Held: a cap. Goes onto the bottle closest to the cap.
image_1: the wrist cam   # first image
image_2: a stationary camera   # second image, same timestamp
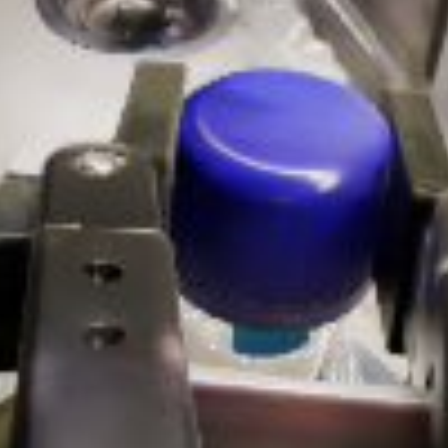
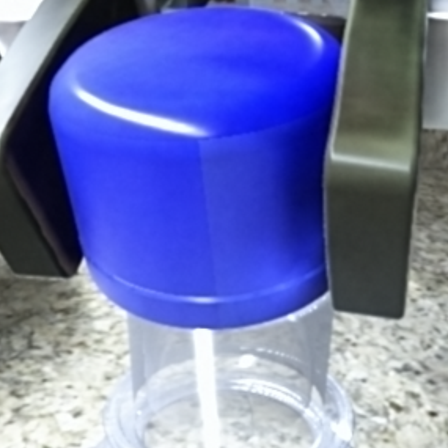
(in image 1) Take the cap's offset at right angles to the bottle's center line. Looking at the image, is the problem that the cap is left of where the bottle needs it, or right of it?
It's right of it.
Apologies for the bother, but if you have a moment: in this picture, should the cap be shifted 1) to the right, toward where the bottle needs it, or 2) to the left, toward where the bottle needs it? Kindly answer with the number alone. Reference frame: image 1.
2
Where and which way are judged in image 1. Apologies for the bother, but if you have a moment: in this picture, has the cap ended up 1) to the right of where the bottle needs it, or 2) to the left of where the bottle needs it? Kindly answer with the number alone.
1
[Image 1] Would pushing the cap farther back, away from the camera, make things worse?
Yes
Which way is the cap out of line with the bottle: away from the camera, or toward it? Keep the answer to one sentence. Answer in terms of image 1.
It is out of line away from the camera.
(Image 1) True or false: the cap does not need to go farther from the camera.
True
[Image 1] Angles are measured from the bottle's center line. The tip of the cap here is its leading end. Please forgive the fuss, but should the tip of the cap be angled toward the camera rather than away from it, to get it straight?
No
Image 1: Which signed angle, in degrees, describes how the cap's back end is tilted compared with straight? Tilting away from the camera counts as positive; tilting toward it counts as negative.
+16°
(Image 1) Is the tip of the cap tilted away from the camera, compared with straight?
No
